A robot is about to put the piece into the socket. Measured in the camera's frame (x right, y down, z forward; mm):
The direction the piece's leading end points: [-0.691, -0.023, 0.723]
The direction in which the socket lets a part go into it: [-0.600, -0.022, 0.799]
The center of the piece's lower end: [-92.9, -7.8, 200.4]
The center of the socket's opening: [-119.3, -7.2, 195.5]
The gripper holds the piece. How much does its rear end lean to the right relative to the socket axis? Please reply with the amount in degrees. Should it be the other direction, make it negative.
+7
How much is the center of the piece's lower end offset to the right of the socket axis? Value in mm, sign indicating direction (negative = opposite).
+24.1
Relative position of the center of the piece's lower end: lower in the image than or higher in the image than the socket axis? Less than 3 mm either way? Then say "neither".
neither
